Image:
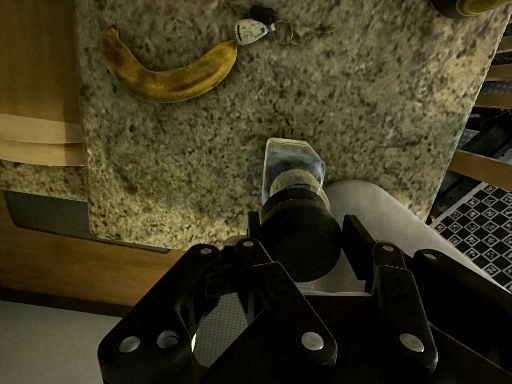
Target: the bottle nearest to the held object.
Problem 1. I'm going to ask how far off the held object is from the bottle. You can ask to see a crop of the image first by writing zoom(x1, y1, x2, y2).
zoom(230, 170, 360, 300)
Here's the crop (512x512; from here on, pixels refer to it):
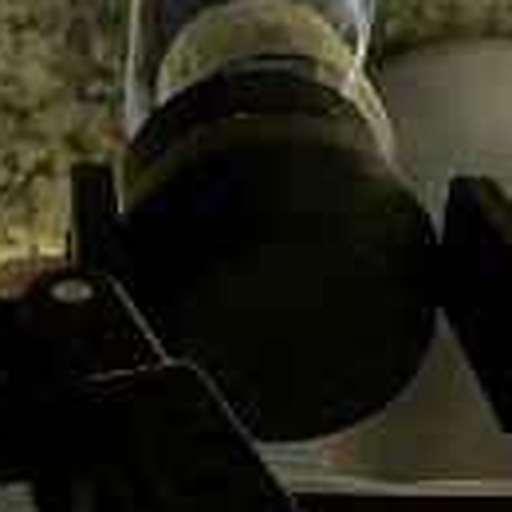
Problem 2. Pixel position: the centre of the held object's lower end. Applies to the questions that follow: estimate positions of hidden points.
[250, 182]
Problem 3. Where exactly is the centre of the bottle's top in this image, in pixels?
[277, 167]
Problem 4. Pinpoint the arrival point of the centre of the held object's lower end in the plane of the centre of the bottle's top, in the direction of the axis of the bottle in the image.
[248, 170]
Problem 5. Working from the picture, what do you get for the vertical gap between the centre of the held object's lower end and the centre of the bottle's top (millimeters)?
5 mm
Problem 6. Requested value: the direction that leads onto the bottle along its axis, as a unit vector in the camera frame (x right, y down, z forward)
[0.04, -0.34, 0.94]
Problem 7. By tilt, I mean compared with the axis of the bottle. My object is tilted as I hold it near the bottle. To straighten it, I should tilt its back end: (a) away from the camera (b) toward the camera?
b
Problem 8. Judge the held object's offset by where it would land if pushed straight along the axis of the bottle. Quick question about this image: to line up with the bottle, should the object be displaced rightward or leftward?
It should be displaced rightward.
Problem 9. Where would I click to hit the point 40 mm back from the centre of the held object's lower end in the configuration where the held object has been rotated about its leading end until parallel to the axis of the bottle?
[276, 299]
